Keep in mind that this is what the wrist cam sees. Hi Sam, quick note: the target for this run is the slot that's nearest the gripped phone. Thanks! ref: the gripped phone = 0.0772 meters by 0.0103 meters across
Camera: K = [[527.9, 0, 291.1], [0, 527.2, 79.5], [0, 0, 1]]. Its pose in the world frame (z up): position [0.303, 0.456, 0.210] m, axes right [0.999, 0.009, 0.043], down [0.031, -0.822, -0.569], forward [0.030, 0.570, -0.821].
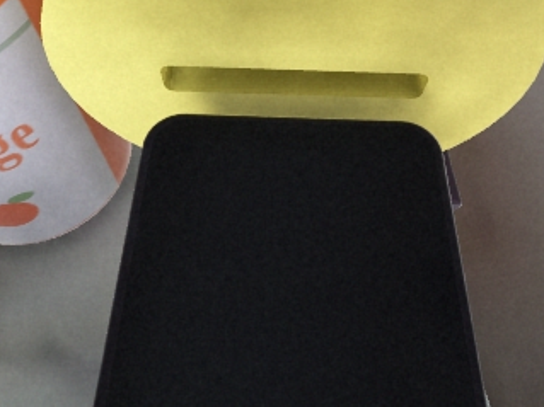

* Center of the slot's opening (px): (294, 82)
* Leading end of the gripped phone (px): (294, 123)
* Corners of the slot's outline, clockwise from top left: (158, 65), (431, 74), (420, 98), (165, 90)
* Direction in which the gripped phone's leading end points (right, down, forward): [0.01, -0.82, 0.57]
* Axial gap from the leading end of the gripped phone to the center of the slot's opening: 19 mm
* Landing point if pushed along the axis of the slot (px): (294, 65)
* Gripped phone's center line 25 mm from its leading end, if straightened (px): (293, 212)
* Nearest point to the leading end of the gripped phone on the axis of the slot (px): (294, 138)

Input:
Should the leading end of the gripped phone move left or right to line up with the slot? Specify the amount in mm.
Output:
0 mm

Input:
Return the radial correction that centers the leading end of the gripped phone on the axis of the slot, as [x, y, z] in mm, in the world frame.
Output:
[0.5, 0.0, -8.7]

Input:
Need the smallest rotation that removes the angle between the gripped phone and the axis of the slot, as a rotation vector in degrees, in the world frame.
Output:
[0, 0, 0]

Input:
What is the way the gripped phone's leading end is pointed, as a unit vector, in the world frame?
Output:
[0.00, 1.00, 0.00]

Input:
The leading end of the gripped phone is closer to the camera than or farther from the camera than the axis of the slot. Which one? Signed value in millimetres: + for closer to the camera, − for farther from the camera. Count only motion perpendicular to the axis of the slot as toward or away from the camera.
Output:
+9

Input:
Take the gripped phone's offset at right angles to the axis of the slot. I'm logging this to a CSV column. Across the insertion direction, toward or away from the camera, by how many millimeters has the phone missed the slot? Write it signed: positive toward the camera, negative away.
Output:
9

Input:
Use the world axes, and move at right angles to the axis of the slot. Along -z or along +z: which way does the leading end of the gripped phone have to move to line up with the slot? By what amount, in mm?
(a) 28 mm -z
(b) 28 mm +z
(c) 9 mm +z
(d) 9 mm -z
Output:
d
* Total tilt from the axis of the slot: 0 degrees
